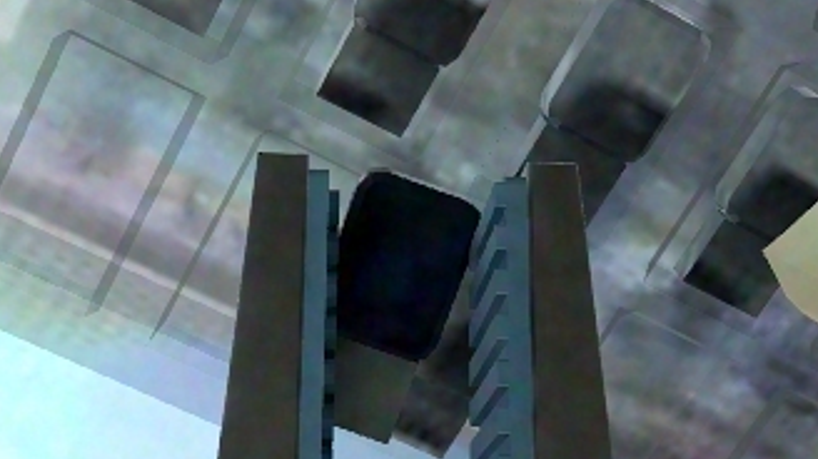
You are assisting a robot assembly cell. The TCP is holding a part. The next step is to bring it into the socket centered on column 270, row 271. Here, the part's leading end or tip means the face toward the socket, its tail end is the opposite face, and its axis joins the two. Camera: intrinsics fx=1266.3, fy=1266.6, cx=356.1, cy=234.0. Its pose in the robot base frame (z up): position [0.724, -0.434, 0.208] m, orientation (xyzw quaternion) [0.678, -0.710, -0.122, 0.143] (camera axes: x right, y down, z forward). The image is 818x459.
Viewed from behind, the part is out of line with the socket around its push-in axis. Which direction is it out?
Counterclockwise
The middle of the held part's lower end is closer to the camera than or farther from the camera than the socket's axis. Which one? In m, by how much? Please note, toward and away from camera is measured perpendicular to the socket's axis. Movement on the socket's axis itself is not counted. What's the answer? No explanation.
0.0045 m closer
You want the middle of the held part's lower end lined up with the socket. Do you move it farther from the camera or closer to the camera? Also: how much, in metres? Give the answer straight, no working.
0.0045 m farther
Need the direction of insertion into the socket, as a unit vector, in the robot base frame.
[0.00, 0.00, -1.00]
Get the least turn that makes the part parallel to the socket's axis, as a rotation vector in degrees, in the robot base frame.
[1, -13, 0]
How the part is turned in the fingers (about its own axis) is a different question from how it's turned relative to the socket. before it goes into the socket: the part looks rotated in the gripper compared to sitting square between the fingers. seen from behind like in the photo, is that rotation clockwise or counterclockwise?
clockwise
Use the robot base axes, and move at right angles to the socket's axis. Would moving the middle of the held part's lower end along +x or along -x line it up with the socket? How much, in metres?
0.0042 m -x
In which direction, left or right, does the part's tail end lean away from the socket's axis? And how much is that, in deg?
1 degree left
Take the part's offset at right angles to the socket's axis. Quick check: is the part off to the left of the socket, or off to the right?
It's off to the right.
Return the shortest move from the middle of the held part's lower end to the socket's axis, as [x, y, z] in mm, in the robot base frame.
[-4.2, 13.5, 0.0]
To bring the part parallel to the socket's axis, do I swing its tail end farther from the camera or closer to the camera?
farther
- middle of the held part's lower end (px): (380,298)
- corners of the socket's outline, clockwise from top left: (262,125), (399,193), (276,404), (145,345)
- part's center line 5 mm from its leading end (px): (381,306)
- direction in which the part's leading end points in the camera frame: [-0.01, -0.15, 0.99]
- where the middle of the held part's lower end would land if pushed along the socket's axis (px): (372,235)
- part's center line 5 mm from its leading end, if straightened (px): (383,316)
